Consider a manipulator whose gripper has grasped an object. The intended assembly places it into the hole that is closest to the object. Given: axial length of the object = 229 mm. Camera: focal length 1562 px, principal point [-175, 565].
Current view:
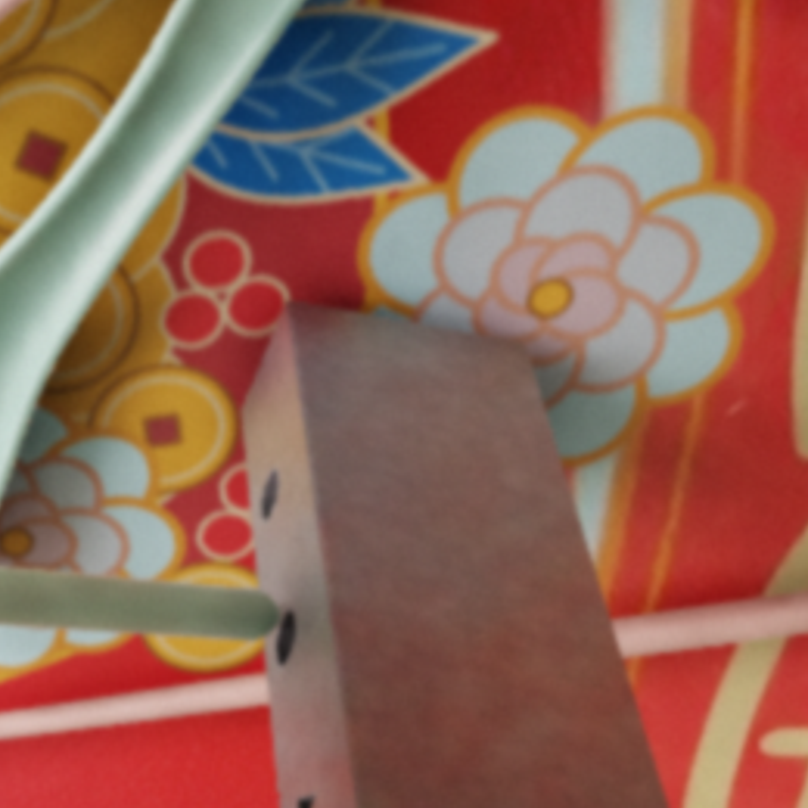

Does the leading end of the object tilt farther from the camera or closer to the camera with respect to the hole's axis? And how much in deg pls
farther, 30 degrees

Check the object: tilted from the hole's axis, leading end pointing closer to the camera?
no

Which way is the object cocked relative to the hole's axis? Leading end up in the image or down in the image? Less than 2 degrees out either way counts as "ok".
up

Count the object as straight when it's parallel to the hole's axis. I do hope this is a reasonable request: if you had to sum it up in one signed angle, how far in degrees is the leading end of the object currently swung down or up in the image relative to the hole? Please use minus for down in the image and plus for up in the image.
+4°
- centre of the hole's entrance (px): [285, 638]
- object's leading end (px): [268, 615]
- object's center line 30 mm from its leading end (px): [86, 602]
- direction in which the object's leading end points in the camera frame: [0.86, 0.07, 0.50]
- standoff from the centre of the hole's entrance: 0.003 m
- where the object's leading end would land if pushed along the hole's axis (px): [288, 619]
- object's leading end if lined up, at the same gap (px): [265, 634]
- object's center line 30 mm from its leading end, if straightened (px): [38, 574]
